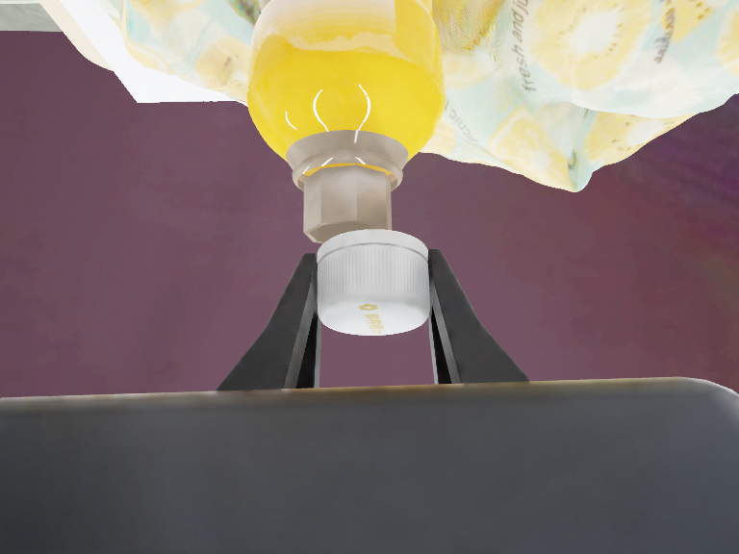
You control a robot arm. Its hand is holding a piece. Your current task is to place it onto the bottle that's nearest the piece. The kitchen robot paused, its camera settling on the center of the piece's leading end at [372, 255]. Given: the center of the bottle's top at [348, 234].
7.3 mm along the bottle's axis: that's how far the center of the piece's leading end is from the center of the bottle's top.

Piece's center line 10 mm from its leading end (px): [373, 288]
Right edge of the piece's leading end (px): [428, 254]
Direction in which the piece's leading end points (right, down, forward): [-0.01, -0.92, 0.40]
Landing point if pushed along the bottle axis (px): [372, 230]
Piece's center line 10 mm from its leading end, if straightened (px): [373, 290]

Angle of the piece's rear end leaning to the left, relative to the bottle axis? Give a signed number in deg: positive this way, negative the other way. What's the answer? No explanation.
1

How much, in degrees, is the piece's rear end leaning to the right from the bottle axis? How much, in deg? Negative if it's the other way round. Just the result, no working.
-1

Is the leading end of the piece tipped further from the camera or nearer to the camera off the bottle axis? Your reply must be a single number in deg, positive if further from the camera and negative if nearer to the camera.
11

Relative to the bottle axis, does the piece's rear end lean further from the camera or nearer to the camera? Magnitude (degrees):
Nearer, 11 deg

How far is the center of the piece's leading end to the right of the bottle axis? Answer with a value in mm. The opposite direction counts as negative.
7

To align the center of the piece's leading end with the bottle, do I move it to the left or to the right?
Left

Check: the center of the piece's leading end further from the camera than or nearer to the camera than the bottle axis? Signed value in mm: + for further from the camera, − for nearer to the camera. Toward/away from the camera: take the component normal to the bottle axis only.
-4

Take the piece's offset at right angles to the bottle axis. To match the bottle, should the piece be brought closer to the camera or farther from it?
Farther
